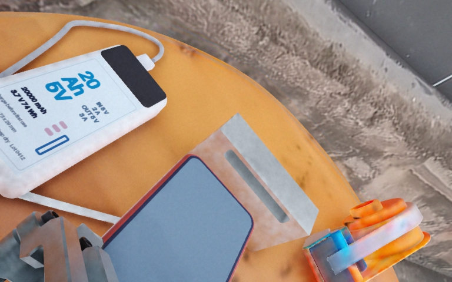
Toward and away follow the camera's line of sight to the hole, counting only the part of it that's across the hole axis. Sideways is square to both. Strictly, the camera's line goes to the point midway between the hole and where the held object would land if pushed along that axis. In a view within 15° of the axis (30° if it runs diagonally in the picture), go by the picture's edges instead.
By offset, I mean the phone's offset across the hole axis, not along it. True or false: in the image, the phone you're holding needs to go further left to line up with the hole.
False
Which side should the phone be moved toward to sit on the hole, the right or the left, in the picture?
right
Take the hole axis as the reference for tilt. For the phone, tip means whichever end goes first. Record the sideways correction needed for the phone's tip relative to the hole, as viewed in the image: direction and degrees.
Right, 4°
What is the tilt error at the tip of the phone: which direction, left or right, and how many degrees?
Left, 4°
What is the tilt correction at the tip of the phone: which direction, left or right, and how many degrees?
Right, 4°
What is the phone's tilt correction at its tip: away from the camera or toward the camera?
The tip needs 6° toward the camera.
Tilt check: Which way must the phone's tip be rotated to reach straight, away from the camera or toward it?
The tip must be rotated 6° toward the camera.
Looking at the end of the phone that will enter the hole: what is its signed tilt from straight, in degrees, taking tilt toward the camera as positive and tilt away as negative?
-6°
